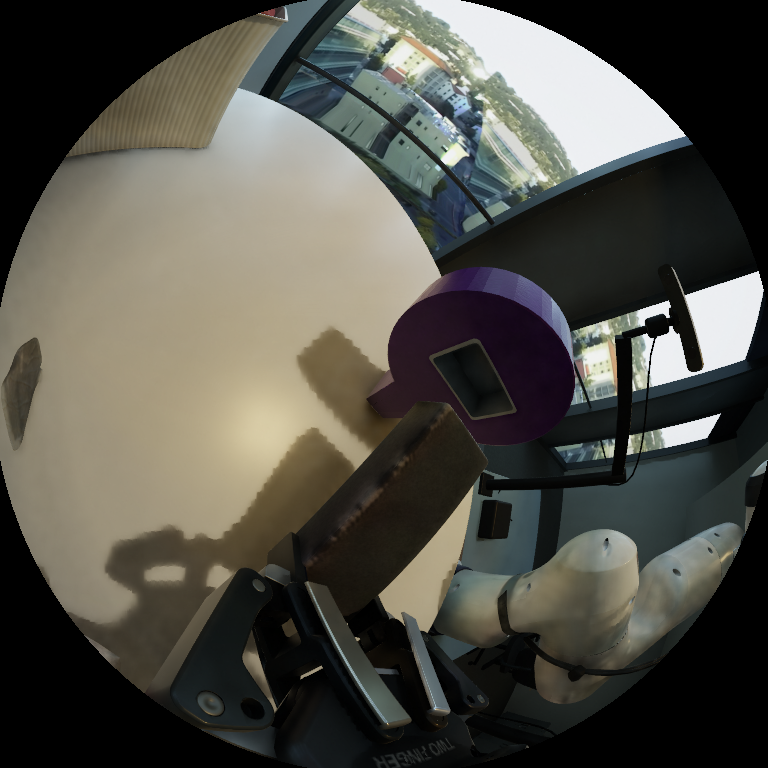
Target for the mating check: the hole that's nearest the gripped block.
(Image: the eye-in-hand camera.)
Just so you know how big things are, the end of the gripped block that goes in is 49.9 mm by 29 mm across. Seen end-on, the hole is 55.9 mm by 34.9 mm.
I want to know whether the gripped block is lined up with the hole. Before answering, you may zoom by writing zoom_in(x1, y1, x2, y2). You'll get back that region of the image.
zoom_in(210, 300, 640, 730)
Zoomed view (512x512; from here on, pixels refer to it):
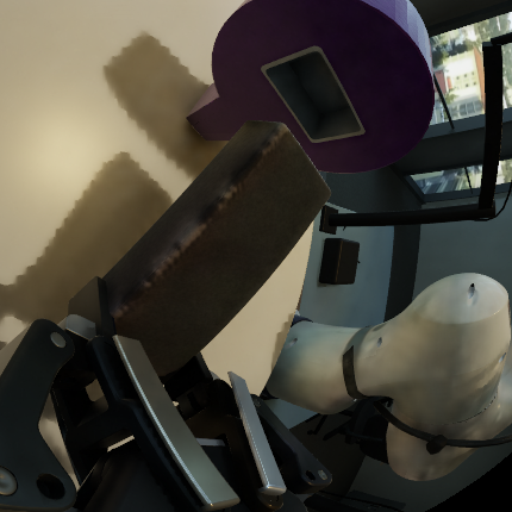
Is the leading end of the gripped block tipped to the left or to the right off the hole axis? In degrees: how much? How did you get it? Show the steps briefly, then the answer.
Leading end at (292, 154)
50 mm back along its center line: (224, 238)
If it were straight, that would be at (249, 248)
The difference has a component of 28.0 px to the left
At about 2.38 px/mm, that's 28.0 / 2.38 = 11.8 mm
Its back end leans asin(11.8 / 50) = 14° that way, so its leading end points to the right
Answer: Right, 14 degrees
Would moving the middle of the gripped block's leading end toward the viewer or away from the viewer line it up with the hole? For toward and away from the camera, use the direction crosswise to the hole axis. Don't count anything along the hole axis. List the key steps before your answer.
Leading end at (292, 154), hole at (315, 100)
Gap along the axis ≈ 36.8 mm
Pushed straight in, it lands at (313, 103)
Its miss has a component of 3.7 px away from the viewer
Scale that way ≈ 1.32 px/mm
Offset = 3.7 / 1.32 = 2.8 mm
Answer: Toward
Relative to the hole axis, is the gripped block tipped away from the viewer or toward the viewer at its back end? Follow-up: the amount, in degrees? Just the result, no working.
Away, 14 degrees
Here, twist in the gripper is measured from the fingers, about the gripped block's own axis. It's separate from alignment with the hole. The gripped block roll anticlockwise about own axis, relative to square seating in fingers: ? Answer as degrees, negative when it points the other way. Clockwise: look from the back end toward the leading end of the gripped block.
2
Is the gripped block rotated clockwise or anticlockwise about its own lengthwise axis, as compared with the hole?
Anticlockwise
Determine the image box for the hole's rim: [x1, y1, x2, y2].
[263, 49, 364, 140]
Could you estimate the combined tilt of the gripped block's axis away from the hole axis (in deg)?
20 degrees
